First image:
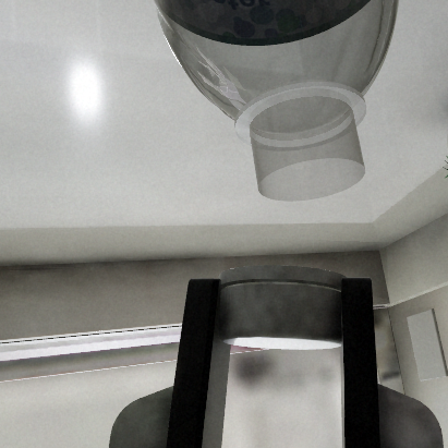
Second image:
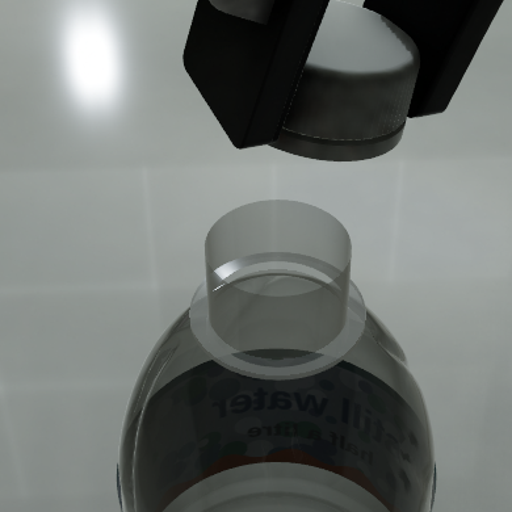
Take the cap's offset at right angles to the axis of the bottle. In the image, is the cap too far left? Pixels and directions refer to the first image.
Yes
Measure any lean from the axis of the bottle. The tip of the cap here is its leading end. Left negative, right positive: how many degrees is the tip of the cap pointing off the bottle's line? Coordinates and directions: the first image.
11.2°
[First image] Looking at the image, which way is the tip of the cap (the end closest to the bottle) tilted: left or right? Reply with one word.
right
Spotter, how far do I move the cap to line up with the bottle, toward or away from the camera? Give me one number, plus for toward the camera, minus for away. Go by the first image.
+5 mm
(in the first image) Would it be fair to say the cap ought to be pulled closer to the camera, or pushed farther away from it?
pulled
